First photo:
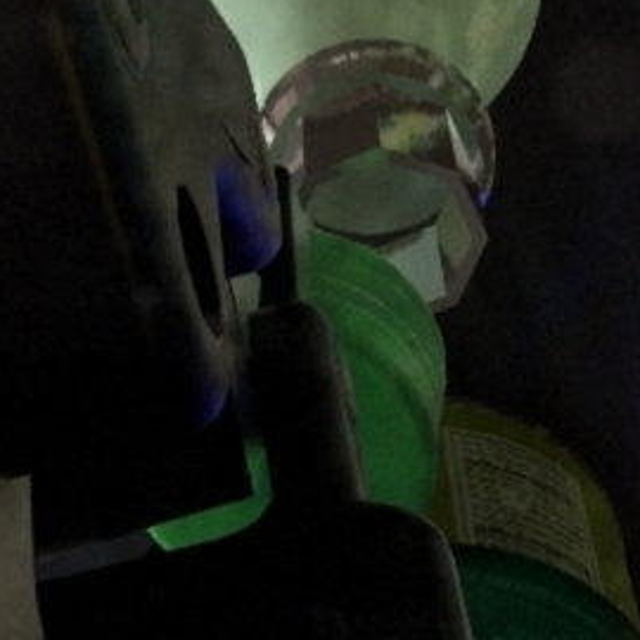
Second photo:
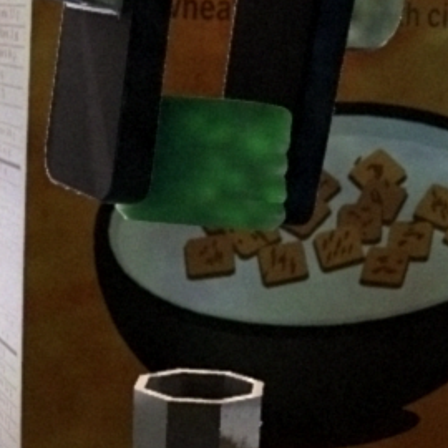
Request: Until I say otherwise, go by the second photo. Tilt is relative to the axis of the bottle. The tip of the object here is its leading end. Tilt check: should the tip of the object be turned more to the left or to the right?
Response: right
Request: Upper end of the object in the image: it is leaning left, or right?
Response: right
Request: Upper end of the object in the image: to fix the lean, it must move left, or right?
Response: left
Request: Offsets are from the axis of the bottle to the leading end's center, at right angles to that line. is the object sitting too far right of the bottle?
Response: no
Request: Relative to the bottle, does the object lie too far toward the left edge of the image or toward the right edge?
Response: It lies too far toward the left edge.
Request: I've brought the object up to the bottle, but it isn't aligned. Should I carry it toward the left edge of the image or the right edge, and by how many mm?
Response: The right edge, 1.0 mm
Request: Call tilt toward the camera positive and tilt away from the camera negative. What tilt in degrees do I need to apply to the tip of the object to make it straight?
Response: -7.0°
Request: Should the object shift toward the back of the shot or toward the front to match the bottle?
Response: Toward the front
